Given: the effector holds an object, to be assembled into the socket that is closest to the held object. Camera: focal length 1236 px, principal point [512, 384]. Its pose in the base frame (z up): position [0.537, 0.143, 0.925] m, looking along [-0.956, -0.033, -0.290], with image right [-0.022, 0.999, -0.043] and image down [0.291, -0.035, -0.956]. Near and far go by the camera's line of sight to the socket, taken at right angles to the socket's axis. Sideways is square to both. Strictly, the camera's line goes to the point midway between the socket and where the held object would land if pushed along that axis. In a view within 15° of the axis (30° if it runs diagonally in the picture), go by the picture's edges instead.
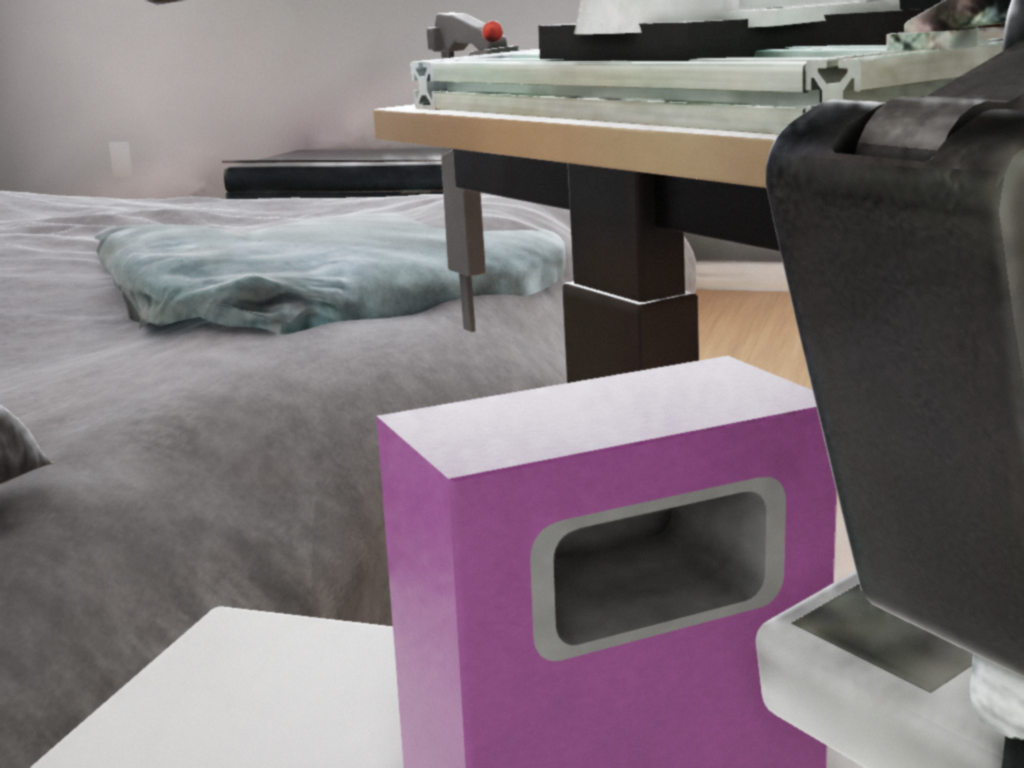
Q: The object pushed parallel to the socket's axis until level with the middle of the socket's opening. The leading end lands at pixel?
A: [732, 550]

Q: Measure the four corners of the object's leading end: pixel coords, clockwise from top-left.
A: [747, 625], [908, 533], [913, 611], [757, 706]

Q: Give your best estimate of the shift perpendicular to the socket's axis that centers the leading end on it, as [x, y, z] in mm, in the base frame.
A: [6.7, -14.3, 0.2]

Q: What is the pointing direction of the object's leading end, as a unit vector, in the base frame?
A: [-0.83, -0.56, -0.02]

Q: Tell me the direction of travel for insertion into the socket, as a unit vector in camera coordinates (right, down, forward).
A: [-0.41, -0.25, 0.88]

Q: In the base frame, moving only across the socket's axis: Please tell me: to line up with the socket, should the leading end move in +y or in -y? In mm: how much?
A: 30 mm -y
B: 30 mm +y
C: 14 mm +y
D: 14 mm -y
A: D

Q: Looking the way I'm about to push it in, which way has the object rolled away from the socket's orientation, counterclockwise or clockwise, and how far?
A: Counterclockwise, 8°.

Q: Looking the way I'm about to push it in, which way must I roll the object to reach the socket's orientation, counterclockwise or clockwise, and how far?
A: Clockwise, 8°.

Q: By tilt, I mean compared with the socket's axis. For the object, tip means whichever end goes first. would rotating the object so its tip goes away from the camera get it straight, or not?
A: yes

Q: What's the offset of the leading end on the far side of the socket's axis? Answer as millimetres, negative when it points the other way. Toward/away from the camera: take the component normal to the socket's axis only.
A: 12

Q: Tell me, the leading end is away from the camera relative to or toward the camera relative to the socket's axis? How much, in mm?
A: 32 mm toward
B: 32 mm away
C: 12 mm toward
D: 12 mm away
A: D

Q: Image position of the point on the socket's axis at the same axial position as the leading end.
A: [760, 637]

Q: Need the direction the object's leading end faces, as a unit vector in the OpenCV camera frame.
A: [-0.54, -0.21, 0.81]

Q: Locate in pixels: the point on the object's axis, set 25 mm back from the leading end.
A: [953, 673]

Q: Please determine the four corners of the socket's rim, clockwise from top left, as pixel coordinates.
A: [552, 534], [766, 486], [764, 595], [556, 650]

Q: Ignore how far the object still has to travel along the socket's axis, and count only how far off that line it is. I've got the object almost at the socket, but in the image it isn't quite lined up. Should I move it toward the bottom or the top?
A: bottom

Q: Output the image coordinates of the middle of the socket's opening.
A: [664, 566]

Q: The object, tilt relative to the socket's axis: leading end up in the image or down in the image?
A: down

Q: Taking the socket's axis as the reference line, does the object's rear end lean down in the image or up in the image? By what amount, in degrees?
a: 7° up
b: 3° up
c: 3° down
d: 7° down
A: a

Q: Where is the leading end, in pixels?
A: [835, 617]

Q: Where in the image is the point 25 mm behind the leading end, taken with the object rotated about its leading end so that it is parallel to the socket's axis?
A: [935, 683]

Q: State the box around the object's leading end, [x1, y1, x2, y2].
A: [747, 533, 913, 706]
